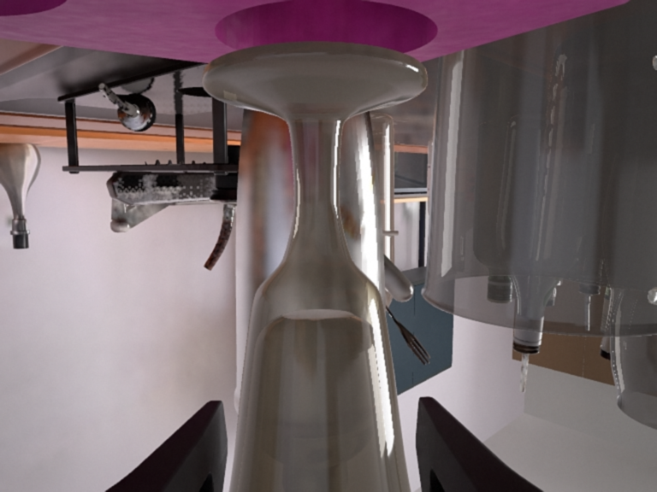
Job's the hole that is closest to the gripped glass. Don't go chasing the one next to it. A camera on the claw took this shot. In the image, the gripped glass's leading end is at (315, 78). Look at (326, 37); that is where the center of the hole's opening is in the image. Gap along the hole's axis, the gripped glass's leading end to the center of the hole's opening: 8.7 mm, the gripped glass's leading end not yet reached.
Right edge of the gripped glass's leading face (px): (425, 77)
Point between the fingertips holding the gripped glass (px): (321, 420)
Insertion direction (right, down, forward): [0.00, -0.99, -0.13]
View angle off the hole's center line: 75°
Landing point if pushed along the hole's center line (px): (314, 30)
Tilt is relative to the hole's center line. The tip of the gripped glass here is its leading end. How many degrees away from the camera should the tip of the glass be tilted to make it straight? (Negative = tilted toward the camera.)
-4°
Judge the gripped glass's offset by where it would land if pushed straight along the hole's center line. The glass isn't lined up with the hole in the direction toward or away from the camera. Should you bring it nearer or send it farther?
Farther
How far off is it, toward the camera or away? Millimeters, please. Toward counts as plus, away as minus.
+4.6 mm
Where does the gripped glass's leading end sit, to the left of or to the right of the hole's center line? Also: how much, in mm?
Left, 2.1 mm
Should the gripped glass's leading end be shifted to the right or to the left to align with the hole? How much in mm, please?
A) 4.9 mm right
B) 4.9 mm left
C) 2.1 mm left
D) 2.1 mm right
D
